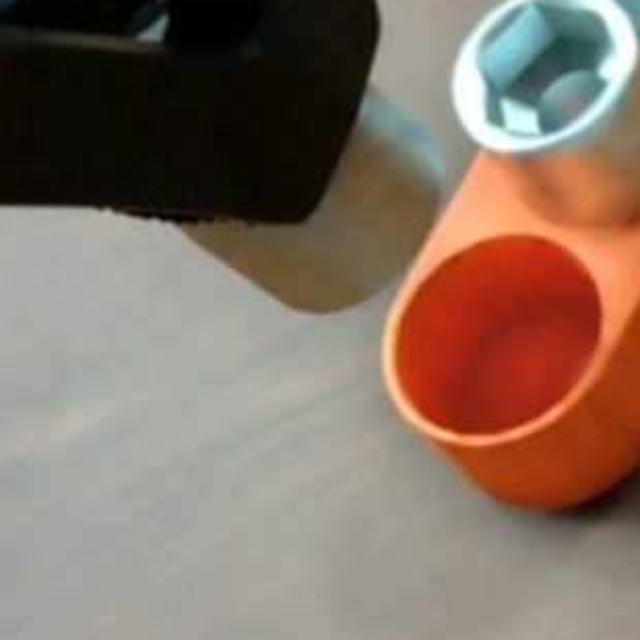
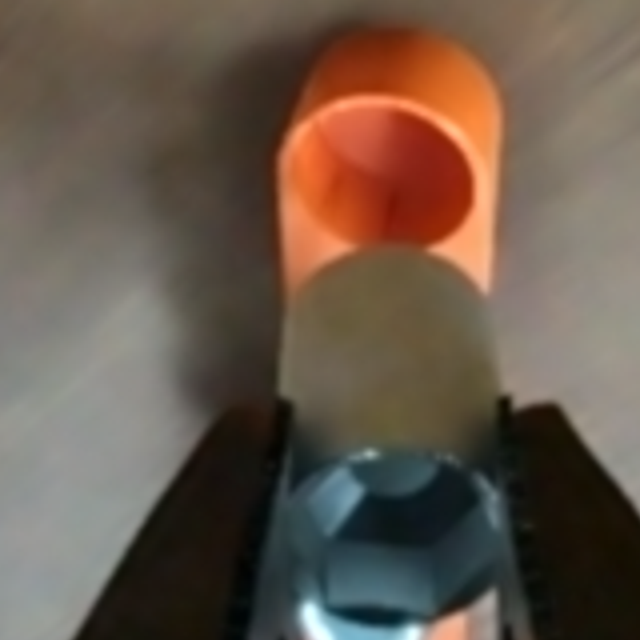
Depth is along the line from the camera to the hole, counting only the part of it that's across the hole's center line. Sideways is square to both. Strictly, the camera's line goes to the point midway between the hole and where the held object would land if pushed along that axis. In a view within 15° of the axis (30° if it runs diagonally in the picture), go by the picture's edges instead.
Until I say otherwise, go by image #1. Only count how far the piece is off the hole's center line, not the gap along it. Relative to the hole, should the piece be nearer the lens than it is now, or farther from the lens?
Nearer
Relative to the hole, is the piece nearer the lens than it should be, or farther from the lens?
Farther
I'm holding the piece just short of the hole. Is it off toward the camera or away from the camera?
It's off away from the camera.
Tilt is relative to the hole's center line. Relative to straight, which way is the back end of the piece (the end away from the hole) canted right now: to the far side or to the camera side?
Far side
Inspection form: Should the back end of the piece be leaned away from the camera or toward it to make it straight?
The back end should be leaned 7° toward the camera.
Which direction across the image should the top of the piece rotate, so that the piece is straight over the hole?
Right
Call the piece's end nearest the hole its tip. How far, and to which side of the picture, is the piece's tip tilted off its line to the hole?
9° to the right
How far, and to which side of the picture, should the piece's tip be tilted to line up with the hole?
9° to the left
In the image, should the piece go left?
No
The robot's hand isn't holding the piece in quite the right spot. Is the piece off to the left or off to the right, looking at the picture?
It's off to the left.
